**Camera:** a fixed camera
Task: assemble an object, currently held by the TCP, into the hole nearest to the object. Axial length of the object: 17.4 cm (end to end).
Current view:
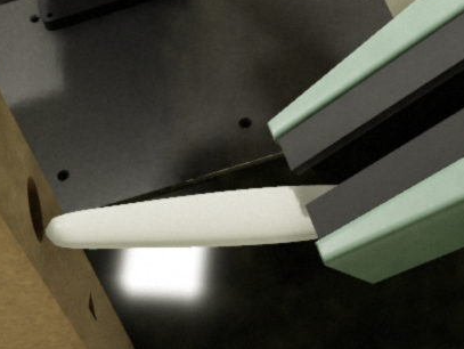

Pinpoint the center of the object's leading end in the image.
(45, 232)

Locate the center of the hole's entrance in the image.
(35, 208)

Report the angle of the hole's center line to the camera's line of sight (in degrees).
77°

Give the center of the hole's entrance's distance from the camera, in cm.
14.5 cm

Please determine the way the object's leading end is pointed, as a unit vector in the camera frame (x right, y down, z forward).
[-0.98, 0.09, -0.18]

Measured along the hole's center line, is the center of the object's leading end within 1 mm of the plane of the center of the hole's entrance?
yes

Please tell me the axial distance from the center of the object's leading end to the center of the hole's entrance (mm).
1.0 mm

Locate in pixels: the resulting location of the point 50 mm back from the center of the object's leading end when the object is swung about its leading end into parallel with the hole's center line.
(306, 172)

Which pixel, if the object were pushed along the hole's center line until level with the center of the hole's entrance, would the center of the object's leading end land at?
(40, 233)

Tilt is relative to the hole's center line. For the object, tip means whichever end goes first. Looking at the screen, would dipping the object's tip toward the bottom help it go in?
Yes

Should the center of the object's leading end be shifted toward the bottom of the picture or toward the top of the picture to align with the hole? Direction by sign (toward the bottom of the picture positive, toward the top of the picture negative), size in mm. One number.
-4.9

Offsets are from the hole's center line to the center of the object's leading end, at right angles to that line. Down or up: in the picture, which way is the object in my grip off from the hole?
down

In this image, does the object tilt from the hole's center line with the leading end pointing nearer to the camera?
yes

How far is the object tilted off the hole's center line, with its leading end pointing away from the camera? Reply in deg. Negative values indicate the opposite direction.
-17
